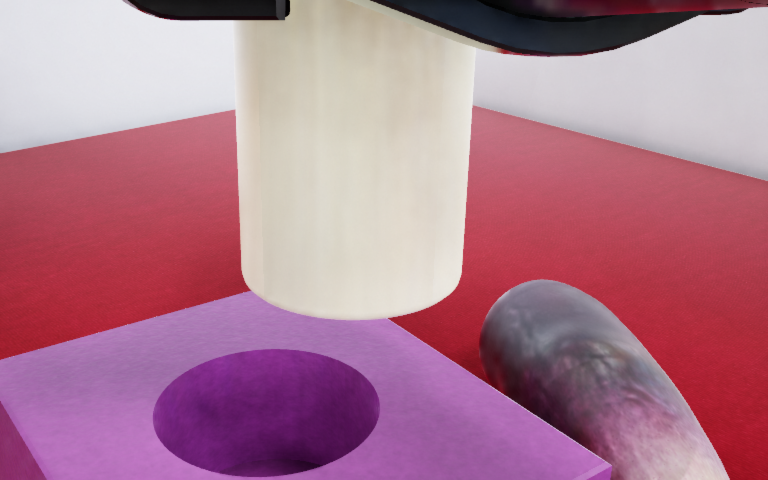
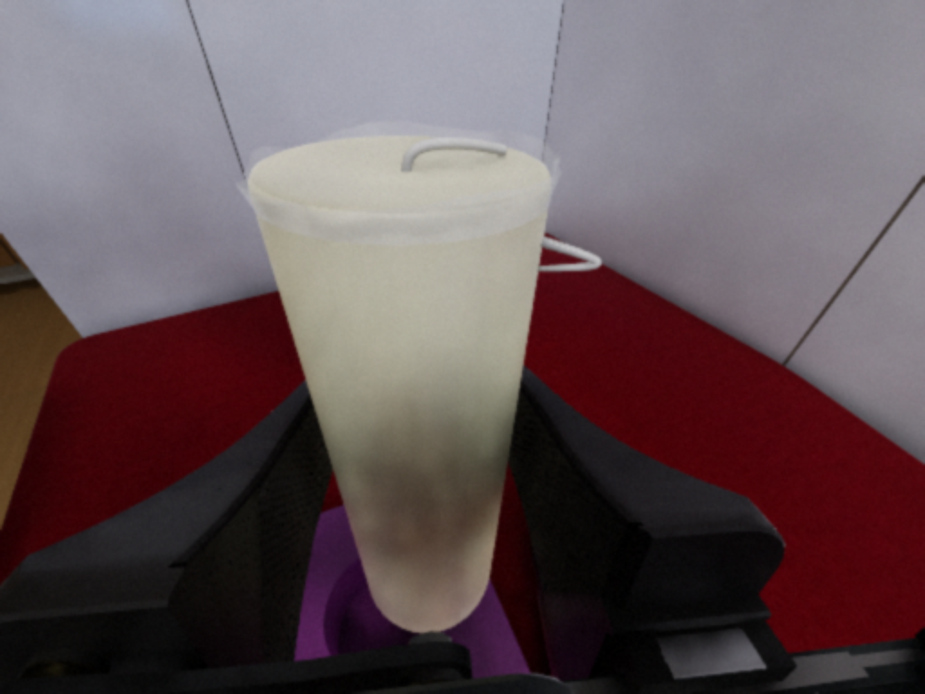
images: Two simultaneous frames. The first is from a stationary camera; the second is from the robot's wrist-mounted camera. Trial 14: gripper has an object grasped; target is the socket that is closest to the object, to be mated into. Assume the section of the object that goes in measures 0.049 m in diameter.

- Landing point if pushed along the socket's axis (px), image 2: (431, 588)
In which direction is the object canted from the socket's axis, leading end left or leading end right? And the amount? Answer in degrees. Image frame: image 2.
Left, 1°
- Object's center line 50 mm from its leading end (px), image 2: (425, 495)
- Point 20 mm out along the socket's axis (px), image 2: (378, 590)
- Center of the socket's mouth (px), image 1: (268, 405)
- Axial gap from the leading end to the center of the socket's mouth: 27.2 mm
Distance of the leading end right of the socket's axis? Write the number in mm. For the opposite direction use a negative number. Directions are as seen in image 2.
21.8
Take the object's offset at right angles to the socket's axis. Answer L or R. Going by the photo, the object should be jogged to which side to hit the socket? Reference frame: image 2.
L
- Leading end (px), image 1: (352, 274)
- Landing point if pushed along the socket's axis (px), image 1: (350, 378)
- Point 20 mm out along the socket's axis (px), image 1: (265, 326)
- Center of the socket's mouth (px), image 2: (383, 607)
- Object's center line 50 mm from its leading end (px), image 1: (355, 50)
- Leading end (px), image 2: (429, 562)
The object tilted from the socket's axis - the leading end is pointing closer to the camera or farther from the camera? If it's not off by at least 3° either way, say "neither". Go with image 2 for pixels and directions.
neither
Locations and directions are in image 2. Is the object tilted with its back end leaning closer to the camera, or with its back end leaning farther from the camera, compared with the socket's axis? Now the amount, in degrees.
Farther, 1°
